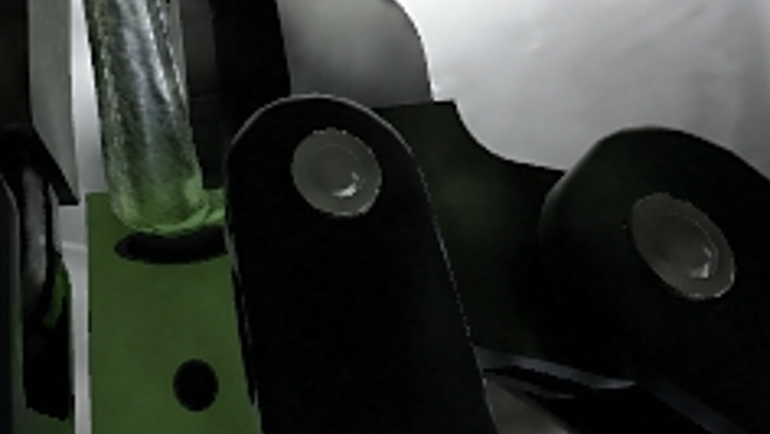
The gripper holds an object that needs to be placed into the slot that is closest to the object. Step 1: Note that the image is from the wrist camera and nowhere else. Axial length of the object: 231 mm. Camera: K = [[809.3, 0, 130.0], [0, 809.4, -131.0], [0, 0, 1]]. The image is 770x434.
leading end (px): (176, 229)
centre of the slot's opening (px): (181, 243)
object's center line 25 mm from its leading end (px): (165, 165)
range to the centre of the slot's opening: 18.5 cm
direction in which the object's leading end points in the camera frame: [0.12, 0.73, 0.67]
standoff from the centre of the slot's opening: 15.9 mm
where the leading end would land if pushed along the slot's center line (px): (181, 259)
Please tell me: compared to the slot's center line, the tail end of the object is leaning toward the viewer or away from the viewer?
away
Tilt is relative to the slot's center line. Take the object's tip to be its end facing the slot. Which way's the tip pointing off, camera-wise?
Toward the camera.
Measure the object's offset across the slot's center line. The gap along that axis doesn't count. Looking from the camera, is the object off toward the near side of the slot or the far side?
Near side
